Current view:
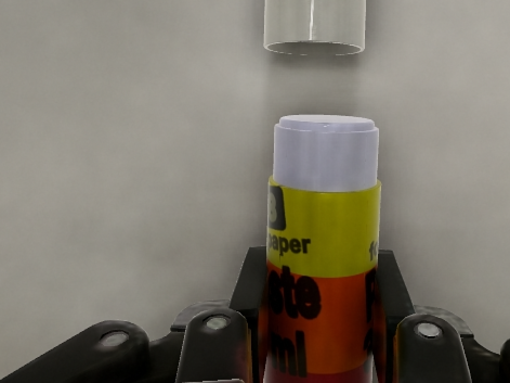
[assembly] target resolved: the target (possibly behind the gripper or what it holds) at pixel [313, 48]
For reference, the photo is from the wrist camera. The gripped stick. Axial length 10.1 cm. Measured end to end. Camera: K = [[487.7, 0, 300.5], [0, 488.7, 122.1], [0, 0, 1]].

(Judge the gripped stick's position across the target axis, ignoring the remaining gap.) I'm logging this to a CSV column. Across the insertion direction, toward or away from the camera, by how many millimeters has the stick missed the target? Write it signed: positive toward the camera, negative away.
15.7

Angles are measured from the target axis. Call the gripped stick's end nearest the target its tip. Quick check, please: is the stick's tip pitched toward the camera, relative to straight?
Yes

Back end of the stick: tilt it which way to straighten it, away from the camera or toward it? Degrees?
Toward the camera, 5°

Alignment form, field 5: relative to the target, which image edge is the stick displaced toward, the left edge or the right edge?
Right edge

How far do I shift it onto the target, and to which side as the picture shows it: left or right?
4.1 mm to the left

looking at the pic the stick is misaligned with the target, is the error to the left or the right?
to the right
